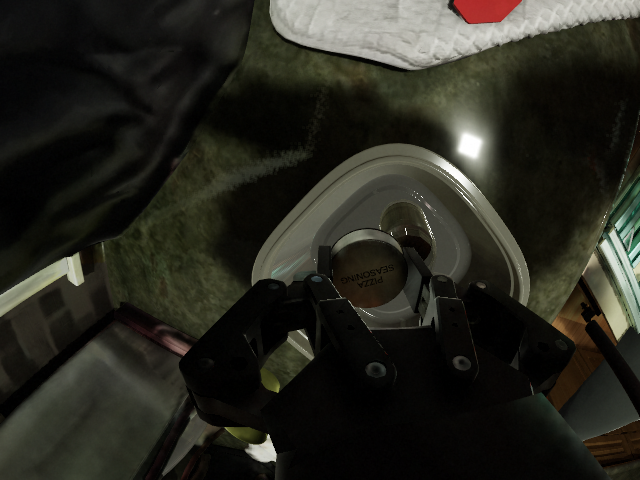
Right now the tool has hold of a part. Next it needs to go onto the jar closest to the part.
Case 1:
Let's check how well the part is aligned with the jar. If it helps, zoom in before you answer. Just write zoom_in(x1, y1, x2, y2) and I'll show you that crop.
zoom_in(260, 110, 500, 350)
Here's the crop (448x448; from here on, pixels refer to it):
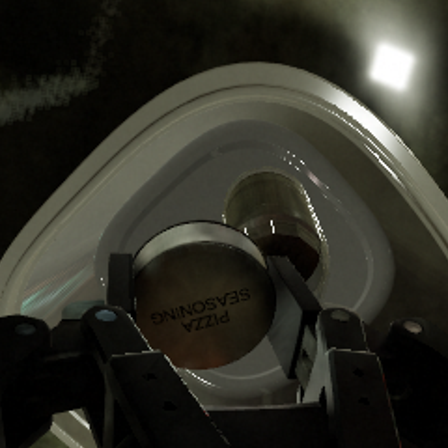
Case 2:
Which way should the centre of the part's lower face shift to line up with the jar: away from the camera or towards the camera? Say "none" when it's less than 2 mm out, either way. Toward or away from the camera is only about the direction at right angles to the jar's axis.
Away
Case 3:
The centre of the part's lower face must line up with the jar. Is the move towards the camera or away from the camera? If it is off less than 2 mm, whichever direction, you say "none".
Away
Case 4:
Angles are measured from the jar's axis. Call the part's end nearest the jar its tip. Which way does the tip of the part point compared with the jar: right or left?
Left
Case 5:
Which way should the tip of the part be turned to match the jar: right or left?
Right
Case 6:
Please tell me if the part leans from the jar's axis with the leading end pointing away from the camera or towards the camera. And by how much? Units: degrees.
4 degrees towards
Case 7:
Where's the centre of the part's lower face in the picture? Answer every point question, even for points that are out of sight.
[198, 286]
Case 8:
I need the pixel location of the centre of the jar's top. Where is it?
[276, 280]
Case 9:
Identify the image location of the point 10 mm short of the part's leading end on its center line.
[201, 303]
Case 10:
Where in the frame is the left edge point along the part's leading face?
[125, 291]
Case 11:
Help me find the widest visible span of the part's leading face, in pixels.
144
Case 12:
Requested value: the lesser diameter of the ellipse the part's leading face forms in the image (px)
125
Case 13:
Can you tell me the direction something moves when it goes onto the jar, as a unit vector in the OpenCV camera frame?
[0.21, -0.36, 0.91]
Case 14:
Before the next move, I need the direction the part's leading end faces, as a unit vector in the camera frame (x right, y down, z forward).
[0.06, -0.42, 0.91]
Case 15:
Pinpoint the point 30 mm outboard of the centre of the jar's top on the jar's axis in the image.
[282, 323]
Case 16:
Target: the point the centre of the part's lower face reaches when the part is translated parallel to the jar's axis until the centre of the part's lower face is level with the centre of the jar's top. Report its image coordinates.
[202, 258]
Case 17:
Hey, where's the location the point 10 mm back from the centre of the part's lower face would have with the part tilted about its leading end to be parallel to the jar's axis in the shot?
[195, 301]
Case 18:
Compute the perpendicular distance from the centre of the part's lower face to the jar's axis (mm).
27
